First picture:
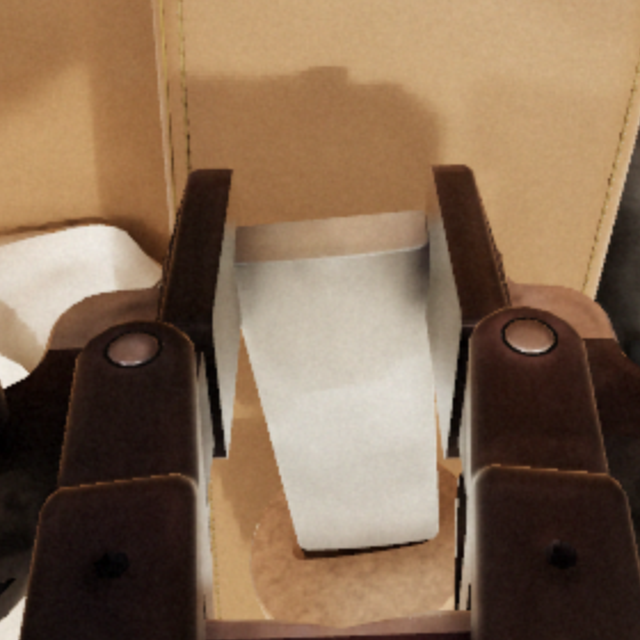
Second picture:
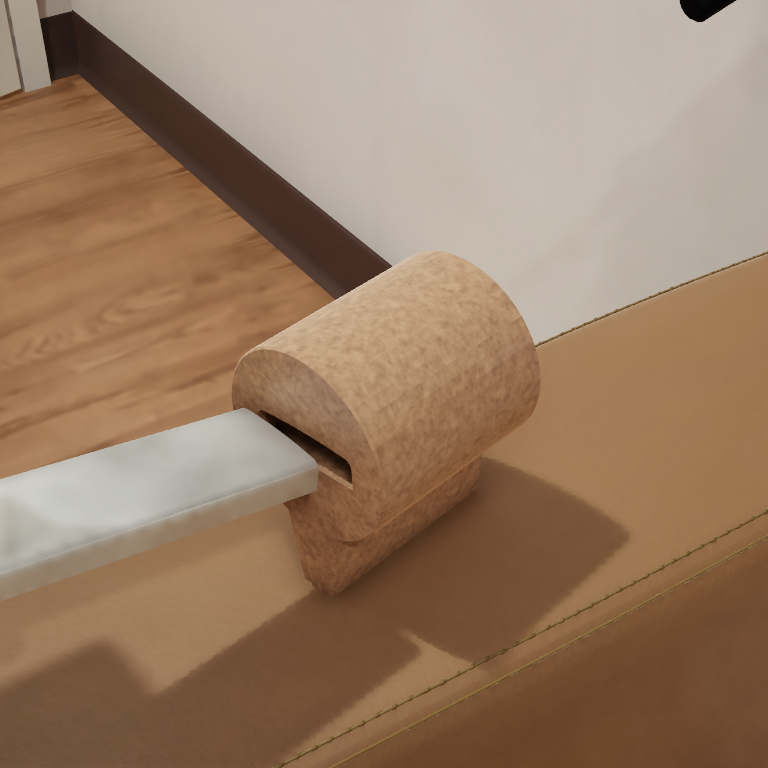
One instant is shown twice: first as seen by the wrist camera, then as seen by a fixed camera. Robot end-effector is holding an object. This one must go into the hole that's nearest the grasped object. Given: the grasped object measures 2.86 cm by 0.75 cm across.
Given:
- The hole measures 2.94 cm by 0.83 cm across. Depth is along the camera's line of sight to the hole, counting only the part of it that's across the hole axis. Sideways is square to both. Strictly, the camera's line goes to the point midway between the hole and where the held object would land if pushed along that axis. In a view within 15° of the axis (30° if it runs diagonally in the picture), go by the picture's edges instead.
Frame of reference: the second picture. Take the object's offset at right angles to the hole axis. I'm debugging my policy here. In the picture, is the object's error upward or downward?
Upward
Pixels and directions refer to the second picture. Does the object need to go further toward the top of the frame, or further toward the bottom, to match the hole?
Further toward the bottom
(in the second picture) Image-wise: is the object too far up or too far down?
Too far up
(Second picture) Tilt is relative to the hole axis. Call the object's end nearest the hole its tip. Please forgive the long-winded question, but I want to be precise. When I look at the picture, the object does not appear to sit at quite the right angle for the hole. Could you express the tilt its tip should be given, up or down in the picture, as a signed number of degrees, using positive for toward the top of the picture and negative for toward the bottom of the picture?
+13°
